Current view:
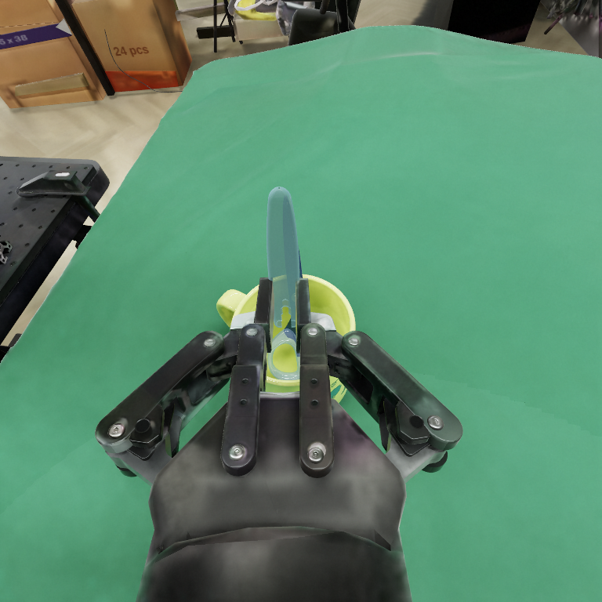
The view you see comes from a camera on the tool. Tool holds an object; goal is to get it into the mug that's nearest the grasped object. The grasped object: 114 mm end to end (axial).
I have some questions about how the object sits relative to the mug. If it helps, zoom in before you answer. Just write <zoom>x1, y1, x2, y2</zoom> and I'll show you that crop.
<zoom>190, 220, 410, 440</zoom>
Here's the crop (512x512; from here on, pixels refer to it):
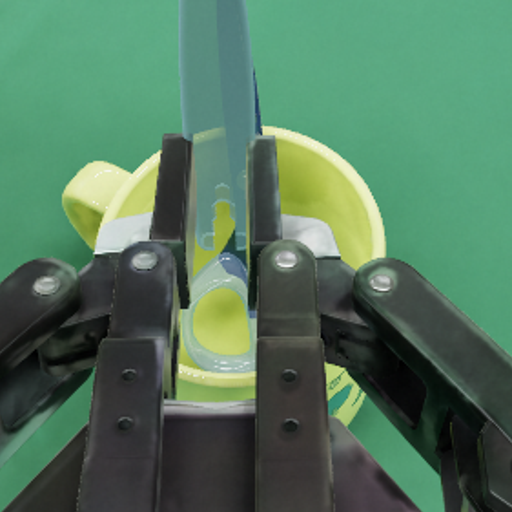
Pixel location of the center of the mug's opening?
(237, 241)
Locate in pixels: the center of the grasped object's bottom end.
(225, 241)
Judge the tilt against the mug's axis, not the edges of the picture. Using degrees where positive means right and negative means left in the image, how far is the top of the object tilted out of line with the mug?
6°
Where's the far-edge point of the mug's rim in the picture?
(210, 135)
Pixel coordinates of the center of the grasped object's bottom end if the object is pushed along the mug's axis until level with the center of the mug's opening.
(225, 244)
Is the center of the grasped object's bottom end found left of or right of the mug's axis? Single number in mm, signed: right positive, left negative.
-3.4
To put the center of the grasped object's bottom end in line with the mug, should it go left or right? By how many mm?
3.4 mm right
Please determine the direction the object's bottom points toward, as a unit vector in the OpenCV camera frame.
[-0.01, 0.53, 0.85]
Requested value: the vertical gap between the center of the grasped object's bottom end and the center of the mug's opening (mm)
1.7
